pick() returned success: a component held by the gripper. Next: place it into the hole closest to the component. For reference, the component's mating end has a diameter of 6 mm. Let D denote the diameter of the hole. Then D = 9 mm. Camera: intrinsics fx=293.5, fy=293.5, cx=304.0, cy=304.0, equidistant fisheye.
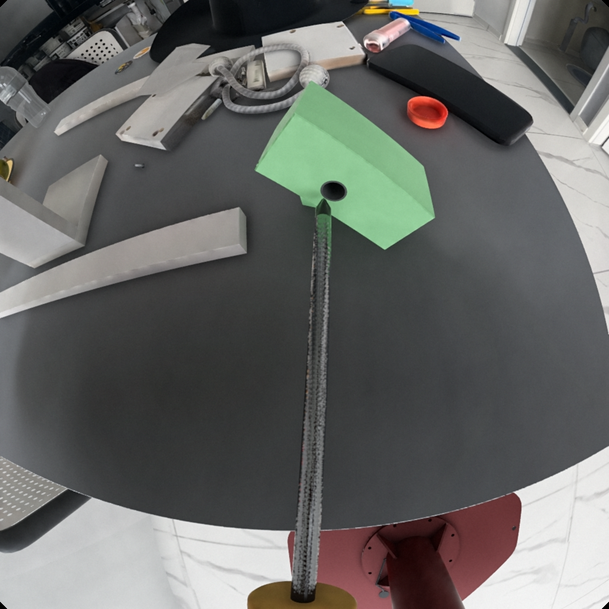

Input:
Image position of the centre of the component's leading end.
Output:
(323, 199)
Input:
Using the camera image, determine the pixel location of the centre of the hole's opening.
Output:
(333, 191)
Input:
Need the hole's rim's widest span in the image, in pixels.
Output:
23 px
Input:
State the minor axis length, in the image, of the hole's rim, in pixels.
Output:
17 px
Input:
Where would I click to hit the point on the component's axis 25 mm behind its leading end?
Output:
(322, 246)
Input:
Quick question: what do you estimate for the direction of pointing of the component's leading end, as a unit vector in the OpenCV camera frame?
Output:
[0.06, -0.86, 0.50]
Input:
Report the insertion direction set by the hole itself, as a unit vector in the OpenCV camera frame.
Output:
[0.16, -0.86, 0.48]
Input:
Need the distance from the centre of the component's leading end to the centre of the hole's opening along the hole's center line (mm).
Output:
2.7 mm
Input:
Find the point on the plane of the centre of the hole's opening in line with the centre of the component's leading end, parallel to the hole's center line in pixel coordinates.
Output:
(324, 195)
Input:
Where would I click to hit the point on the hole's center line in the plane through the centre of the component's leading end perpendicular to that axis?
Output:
(333, 195)
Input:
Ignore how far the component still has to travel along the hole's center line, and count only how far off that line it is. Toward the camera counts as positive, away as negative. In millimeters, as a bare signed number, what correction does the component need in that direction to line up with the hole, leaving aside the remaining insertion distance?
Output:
2.8
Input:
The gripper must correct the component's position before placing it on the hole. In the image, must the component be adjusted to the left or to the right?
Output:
To the right
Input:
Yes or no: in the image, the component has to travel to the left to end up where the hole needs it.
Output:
No
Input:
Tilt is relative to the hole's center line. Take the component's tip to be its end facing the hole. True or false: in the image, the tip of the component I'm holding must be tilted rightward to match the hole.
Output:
True
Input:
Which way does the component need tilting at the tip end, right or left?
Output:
Right
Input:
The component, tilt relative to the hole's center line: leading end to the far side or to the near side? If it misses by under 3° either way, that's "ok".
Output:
ok
